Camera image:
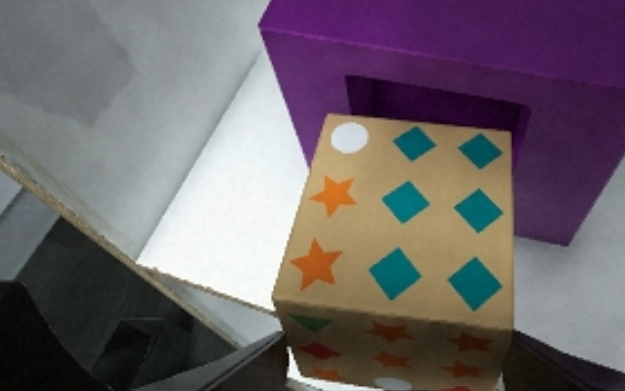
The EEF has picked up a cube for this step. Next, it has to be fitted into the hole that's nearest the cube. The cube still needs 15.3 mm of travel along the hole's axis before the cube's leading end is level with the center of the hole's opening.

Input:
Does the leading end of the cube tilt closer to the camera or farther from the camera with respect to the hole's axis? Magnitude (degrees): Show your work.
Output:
If it were straight, the cube would be seen about 66° from end-on
It's seen about 56° from end-on
Its tail end leans 66 - 56 = 10° closer to the camera, so its leading end points farther from the camera
=> 10° farther
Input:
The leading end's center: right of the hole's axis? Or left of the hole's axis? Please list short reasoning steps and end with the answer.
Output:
Leading end at [416, 172], hole at [433, 136]
Gap along the axis ≈ 15.3 mm
Pushed straight in, it lands at [425, 133]
Its miss has a component of 8.9 px left
Scale that way ≈ 2.8 px/mm
Offset = 8.9 / 2.8 = 3.2 mm
=> left
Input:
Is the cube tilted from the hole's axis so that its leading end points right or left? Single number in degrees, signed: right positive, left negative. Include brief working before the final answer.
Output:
Leading end at [416, 172]
50 mm back along its center line: [396, 327]
If it were straight, that would be at [381, 332]
The difference has a component of 13.9 px right
At about 3.6 px/mm, that's 13.9 / 3.6 = 3.9 mm
Its tail end leans asin(3.9 / 50) = 4° that way, so its leading end points left
=> -4
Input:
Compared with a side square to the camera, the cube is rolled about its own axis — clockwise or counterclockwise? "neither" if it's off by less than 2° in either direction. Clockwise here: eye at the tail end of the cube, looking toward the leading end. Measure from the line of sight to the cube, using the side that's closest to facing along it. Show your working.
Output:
Across its leading end, its midline runs from [335, 163] to [500, 181]
Square to the camera, that would run from [334, 160] to [500, 184]
So it's rolled about 4° counterclockwise
=> counterclockwise
